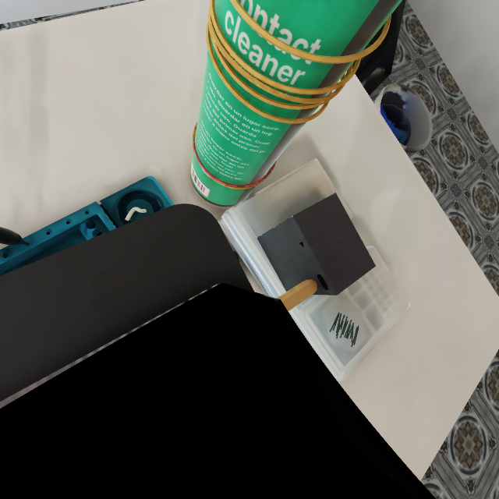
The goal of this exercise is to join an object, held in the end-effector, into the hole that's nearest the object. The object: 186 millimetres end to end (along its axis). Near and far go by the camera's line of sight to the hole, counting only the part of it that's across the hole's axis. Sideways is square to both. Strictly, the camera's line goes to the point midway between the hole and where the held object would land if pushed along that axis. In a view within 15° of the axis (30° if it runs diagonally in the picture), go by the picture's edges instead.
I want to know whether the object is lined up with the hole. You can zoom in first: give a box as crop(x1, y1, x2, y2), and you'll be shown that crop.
crop(260, 230, 360, 330)
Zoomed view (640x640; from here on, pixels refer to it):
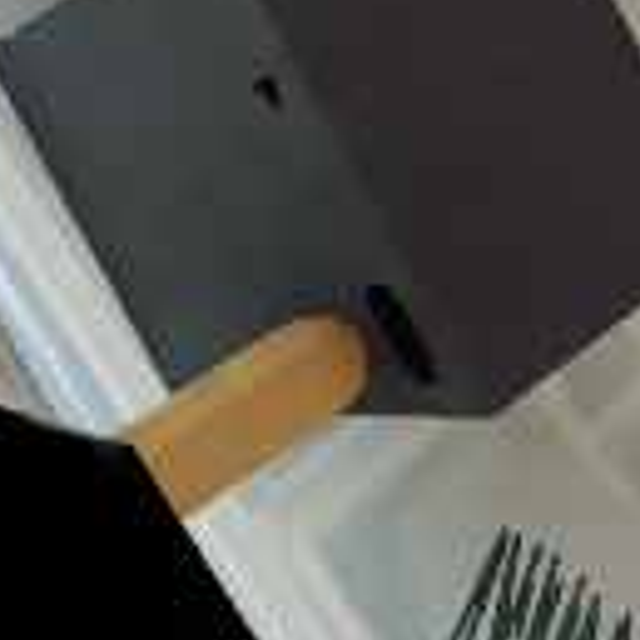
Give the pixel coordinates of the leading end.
x=355, y=340
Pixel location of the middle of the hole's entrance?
x=401, y=334
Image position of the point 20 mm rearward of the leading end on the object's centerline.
x=203, y=440
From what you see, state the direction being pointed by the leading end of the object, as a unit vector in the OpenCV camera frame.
[0.83, -0.43, 0.35]
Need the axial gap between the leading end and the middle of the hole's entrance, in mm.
3 mm
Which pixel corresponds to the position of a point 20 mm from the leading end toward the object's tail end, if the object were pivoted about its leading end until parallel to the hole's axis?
x=205, y=445
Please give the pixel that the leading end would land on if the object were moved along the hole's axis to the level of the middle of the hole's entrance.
x=377, y=324
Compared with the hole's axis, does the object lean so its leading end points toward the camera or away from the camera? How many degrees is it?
Away, 1°
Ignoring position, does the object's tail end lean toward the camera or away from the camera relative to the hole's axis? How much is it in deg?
Toward, 1°
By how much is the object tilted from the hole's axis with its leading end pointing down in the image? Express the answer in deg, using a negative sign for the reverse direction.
1
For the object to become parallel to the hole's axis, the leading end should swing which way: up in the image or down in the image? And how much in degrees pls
Up, 1°
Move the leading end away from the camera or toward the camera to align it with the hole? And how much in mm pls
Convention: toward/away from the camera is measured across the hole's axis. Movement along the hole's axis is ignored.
Toward, 3 mm
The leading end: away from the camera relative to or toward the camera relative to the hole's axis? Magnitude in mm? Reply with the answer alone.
Away, 3 mm
